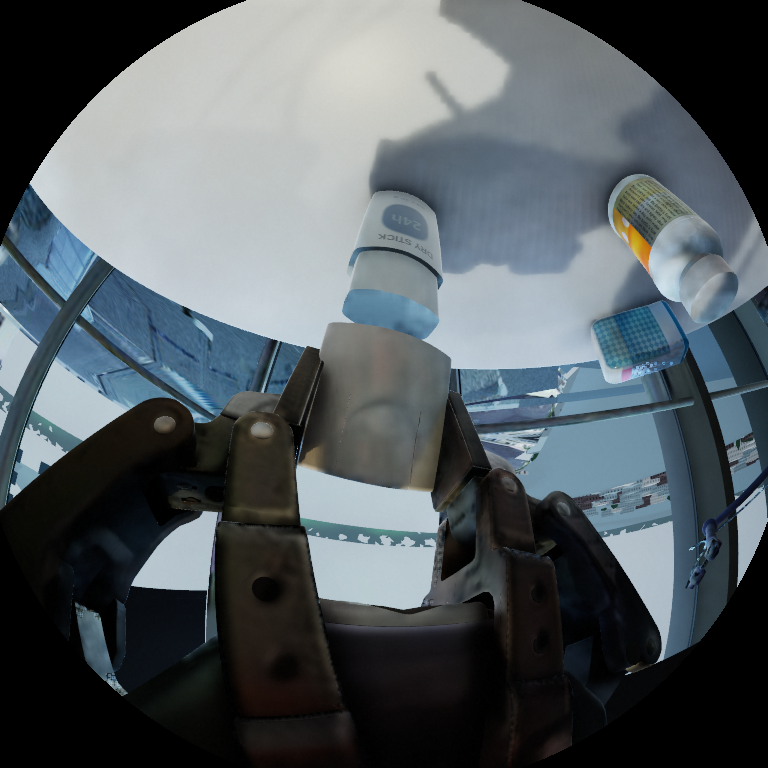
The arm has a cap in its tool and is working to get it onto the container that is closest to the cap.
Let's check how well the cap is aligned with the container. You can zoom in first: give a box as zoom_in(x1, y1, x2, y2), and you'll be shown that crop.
zoom_in(230, 180, 610, 560)
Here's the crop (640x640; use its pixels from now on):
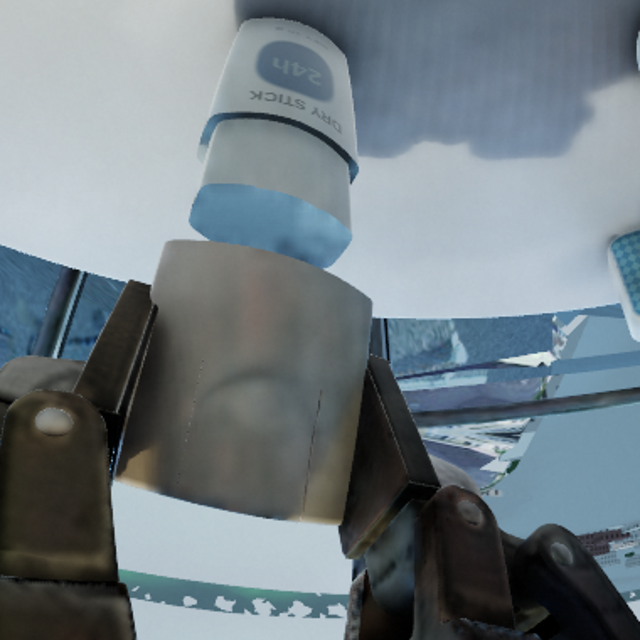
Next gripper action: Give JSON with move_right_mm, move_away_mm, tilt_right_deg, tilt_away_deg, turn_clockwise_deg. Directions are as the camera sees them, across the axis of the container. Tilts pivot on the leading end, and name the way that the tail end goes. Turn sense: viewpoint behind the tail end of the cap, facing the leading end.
{"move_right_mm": -0.1, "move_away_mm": 5.0, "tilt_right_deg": 5, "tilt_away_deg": -11, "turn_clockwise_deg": 0}
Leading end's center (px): [264, 285]
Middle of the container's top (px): [270, 229]
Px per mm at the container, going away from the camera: 2.8
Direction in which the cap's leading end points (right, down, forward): [0.18, -0.93, 0.32]
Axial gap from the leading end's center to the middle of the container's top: 20.9 mm
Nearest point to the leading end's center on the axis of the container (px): [262, 299]
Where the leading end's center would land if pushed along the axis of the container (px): [272, 215]
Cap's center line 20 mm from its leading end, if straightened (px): [254, 371]
